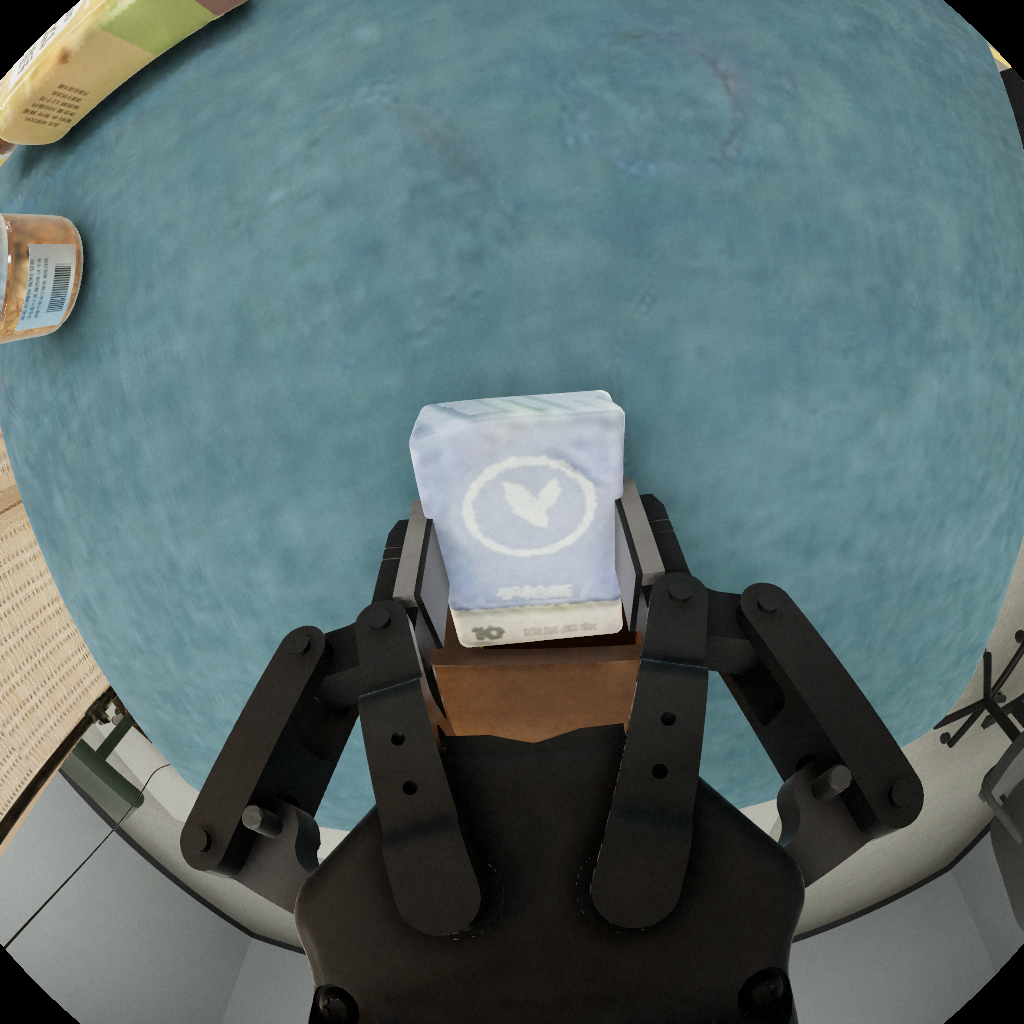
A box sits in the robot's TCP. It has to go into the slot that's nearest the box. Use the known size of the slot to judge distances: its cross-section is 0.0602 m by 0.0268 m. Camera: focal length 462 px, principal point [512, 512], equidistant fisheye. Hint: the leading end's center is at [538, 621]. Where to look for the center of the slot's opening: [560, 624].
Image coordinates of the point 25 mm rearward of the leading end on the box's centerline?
[531, 563]
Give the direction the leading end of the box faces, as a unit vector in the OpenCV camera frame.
[0.12, 0.85, 0.51]
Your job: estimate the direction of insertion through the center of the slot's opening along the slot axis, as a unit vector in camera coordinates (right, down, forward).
[0.06, 0.92, 0.38]
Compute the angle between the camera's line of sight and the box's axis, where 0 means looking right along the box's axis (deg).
45°
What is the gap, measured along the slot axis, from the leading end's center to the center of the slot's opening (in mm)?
3.9 mm
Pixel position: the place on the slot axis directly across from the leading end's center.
[560, 615]
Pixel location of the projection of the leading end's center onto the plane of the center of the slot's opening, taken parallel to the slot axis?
[538, 630]
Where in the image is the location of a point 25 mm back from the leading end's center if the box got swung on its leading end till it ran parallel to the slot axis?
[535, 556]
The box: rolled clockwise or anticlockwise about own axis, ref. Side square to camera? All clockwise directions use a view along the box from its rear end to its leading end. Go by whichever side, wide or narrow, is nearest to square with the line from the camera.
Clockwise
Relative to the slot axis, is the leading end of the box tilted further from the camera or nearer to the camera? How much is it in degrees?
Further, 9°
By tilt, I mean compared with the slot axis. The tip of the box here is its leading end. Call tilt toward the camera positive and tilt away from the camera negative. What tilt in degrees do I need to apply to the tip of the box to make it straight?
+9°
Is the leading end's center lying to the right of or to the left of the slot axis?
Left
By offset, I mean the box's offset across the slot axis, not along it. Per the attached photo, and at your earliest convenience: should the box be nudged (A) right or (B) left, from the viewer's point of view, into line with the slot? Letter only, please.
A
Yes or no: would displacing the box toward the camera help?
No
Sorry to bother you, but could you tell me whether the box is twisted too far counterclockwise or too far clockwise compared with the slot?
Counterclockwise
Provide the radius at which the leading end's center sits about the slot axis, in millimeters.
8.3 mm
